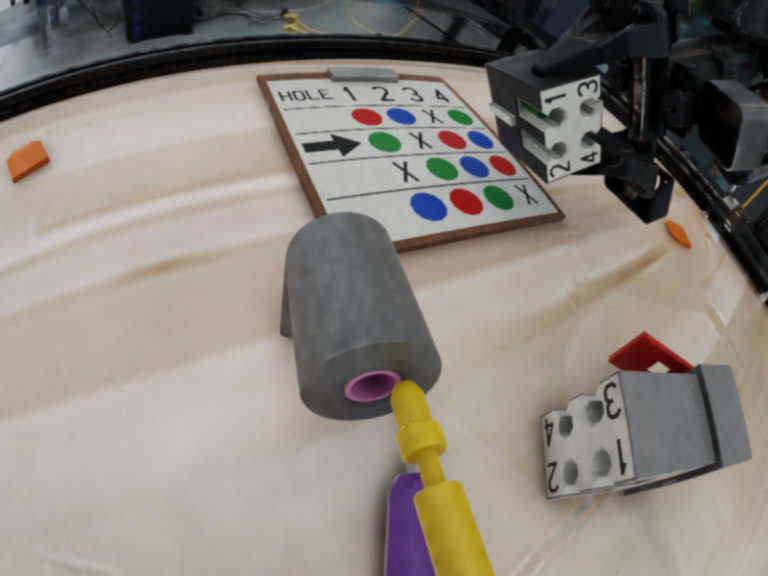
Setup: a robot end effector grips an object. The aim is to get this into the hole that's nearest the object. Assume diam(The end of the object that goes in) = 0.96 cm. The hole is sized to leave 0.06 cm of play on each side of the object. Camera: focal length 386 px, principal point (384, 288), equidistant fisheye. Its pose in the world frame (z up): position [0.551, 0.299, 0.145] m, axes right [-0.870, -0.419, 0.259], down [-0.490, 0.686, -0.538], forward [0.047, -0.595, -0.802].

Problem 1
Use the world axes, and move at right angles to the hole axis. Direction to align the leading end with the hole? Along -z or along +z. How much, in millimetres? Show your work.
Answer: Move right ≈ -6.7 mm, along [-0.70, -0.63, 0.35]
Move to the far side ≈ 0.9 mm, along [-0.42, -0.03, -0.91]
z: -6.7 × 0.35 + 0.9 × -0.91 = -3.2 mm
Answer: 3.2 mm -z
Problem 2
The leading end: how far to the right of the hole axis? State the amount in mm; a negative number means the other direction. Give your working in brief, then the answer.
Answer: Leading end at (403, 386), hole at (373, 387)
Gap along the axis ≈ 2.7 mm
Pushed straight in, it lands at (400, 376)
Its miss has a component of 29.3 px right
Scale that way ≈ 4.37 px/mm
Offset = 29.3 / 4.37 = 6.7 mm
Answer: 6.7
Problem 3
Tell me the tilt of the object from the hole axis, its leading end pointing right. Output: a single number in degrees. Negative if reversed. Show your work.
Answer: Leading end at (403, 386)
30 mm back along its center line: (444, 511)
If it were straight, that would be at (445, 513)
The difference has a component of 0.9 px left
At about 5.36 px/mm, that's 0.9 / 5.36 = 0.2 mm
Its tail end leans asin(0.2 / 30) = 0° that way
Answer: 0
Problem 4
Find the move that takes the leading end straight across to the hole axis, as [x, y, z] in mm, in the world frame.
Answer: [4.3, 4.2, -3.2]
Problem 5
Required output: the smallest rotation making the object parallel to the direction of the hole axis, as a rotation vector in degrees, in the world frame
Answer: [-3, -3, 2]
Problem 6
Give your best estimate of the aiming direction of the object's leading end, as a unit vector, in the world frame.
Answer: [0.53, -0.78, -0.32]
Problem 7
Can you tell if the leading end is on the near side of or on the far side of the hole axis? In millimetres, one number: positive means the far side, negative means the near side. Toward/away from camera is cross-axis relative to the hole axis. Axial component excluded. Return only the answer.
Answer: -0.9
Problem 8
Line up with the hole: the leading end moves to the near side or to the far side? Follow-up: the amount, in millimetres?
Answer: 0.9 mm to the far side
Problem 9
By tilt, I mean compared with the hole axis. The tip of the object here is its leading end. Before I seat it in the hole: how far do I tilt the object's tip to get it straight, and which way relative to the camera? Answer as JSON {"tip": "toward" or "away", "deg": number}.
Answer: {"tip": "toward", "deg": 5}
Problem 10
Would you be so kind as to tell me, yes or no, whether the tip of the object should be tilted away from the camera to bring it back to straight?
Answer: No
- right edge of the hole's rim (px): (395, 380)
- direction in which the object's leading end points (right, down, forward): [-0.22, -0.63, 0.75]
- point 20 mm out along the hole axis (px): (395, 467)
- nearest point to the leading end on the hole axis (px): (375, 396)
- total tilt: 5°
